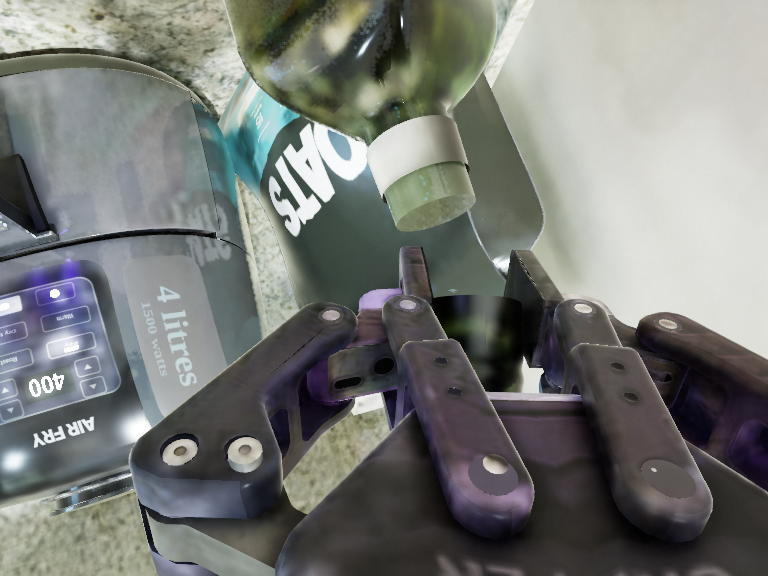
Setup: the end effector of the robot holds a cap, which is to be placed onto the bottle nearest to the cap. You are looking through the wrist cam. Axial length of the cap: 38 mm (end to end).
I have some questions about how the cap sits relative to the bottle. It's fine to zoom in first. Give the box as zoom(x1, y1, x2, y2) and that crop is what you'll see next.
zoom(260, 100, 590, 430)
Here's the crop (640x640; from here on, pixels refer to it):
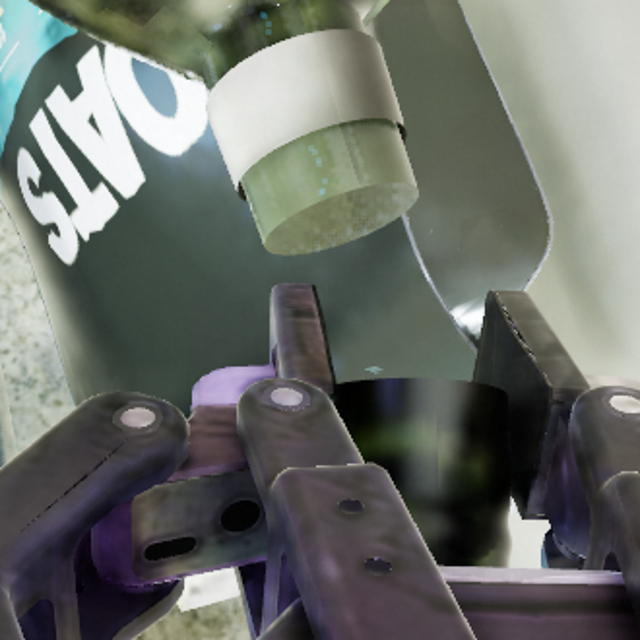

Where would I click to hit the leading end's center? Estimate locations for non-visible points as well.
(406, 398)

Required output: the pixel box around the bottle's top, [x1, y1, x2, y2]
[263, 182, 418, 255]

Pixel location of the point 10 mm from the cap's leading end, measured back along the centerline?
(407, 461)

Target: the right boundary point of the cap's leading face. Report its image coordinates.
(508, 396)

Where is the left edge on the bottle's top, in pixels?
(264, 249)

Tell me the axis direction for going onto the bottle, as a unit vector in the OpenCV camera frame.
[-0.30, -0.93, 0.20]

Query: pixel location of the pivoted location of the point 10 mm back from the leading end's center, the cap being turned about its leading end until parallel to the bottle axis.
(428, 459)

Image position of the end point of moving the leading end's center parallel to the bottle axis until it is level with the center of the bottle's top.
(341, 210)

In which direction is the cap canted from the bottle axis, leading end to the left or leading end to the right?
right

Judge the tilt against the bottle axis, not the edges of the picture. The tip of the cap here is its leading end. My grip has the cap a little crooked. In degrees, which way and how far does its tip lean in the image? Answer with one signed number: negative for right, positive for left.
-18°

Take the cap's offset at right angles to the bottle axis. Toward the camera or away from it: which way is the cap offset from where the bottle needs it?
Toward

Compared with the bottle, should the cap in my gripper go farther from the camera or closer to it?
It should go farther from the camera.

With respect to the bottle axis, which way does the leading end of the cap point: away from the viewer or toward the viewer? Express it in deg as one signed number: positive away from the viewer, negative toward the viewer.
5

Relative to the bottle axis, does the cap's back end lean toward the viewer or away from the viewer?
toward

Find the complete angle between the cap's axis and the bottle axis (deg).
19°
